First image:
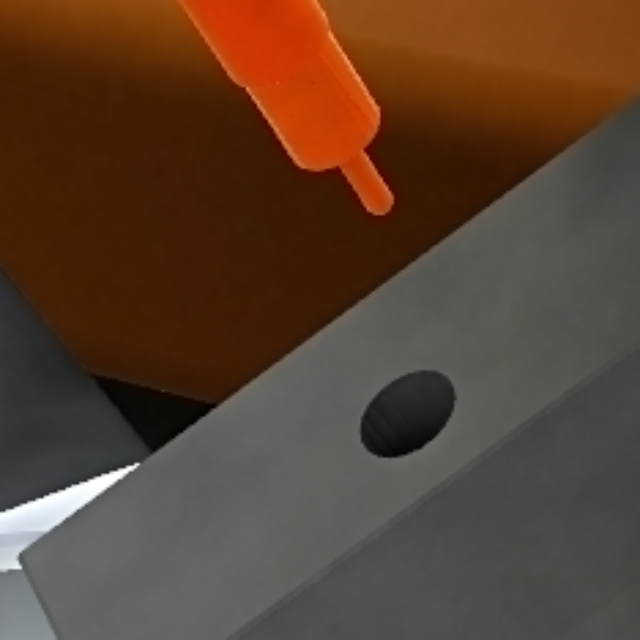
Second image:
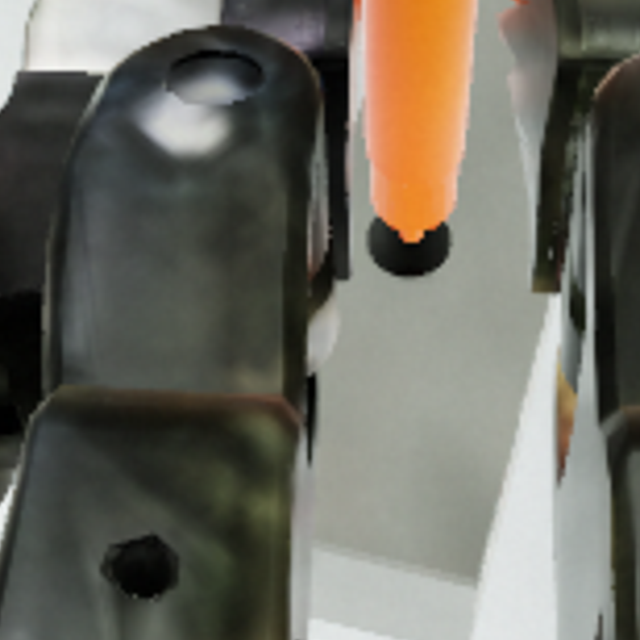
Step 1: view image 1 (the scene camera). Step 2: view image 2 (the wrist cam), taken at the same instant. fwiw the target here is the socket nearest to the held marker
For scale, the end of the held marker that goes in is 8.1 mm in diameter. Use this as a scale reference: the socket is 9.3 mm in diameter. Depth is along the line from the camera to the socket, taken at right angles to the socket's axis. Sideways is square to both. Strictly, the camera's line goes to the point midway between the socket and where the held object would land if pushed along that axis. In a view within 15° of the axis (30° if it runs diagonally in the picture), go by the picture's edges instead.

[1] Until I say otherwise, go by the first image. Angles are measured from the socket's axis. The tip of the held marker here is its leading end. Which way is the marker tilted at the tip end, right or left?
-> Left
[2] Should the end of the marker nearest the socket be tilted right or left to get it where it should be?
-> right
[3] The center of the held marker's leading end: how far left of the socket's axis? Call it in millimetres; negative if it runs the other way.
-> -9
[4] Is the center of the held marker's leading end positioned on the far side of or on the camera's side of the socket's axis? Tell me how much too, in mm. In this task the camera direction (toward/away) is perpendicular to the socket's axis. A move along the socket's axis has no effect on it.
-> Far side, 2 mm
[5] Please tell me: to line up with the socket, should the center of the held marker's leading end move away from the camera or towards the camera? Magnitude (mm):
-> Towards, 2 mm
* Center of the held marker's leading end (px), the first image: (384, 210)
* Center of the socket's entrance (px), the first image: (407, 413)
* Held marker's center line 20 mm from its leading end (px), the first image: (279, 46)
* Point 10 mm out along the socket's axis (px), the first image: (351, 345)
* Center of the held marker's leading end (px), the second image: (411, 236)
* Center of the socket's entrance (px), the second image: (408, 240)
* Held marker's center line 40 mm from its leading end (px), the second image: (419, 30)
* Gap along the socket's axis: 18 mm
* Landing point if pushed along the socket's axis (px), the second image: (408, 316)
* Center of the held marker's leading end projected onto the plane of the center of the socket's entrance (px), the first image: (483, 337)
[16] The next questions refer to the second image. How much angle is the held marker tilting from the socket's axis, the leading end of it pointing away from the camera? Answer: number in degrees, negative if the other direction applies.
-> +4
